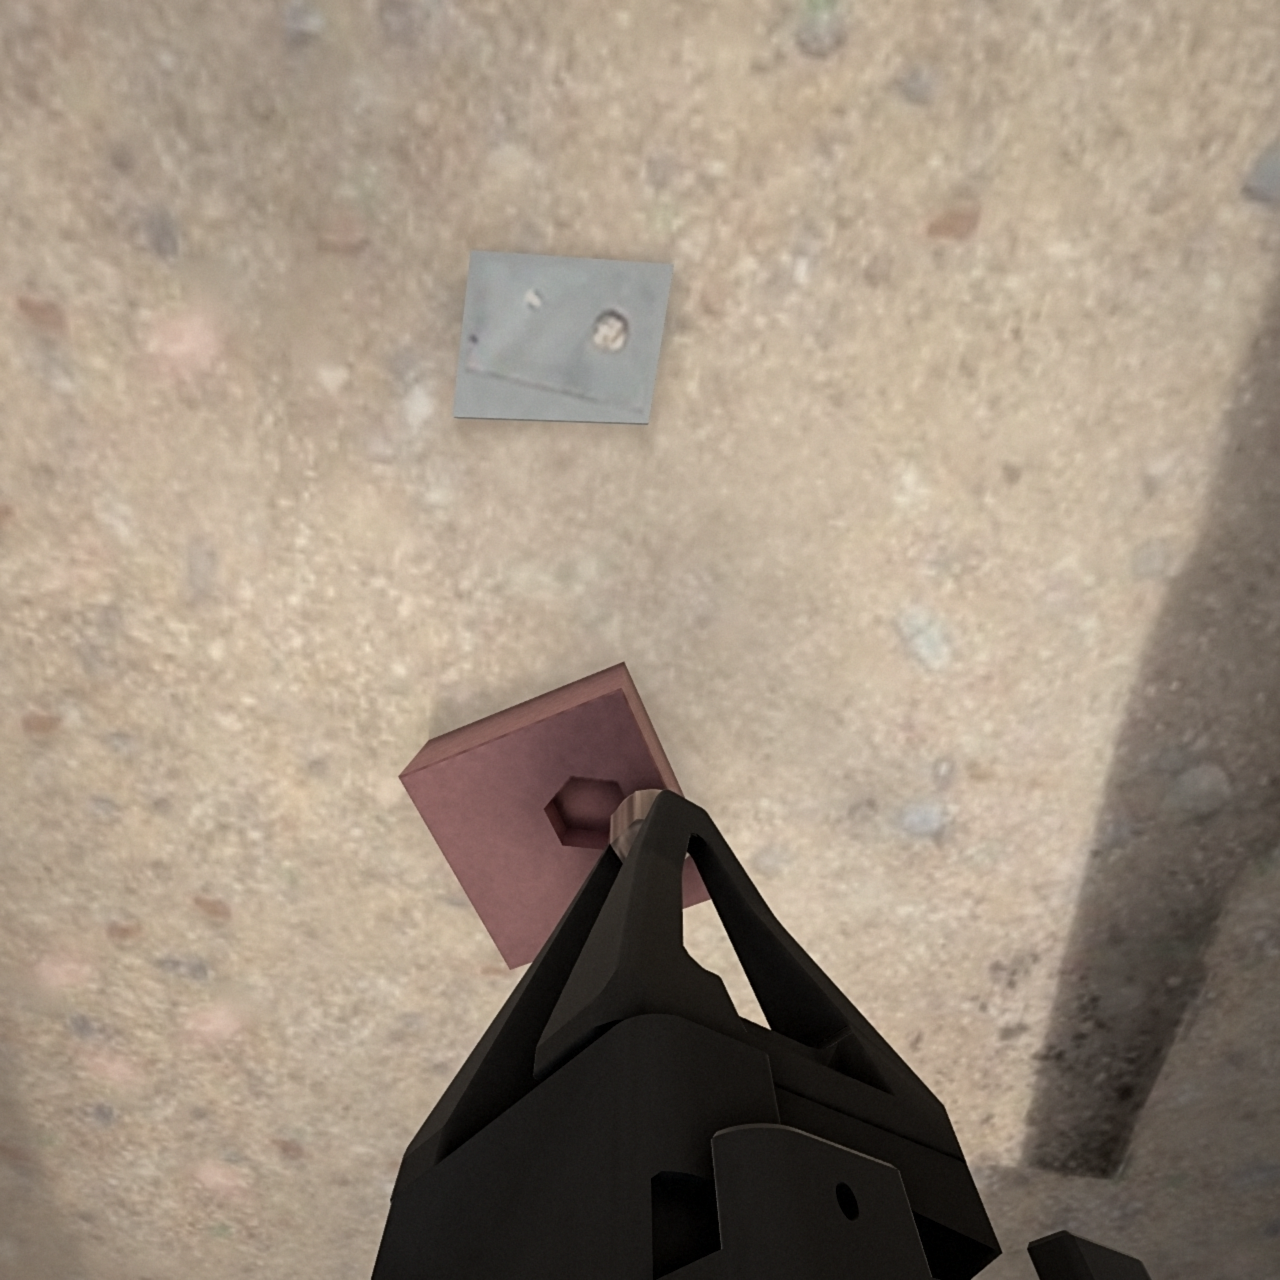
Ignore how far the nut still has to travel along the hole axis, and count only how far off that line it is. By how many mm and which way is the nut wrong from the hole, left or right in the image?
17.6 mm right

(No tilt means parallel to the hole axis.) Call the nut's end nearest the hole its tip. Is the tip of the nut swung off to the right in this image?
No.

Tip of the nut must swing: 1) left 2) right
2

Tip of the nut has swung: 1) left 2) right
1

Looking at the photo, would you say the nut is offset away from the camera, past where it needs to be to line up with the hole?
No

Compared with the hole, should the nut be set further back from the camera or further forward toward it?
Further back

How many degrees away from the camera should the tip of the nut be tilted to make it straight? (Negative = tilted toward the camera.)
15°

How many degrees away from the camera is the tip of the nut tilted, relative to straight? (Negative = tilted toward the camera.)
-15°
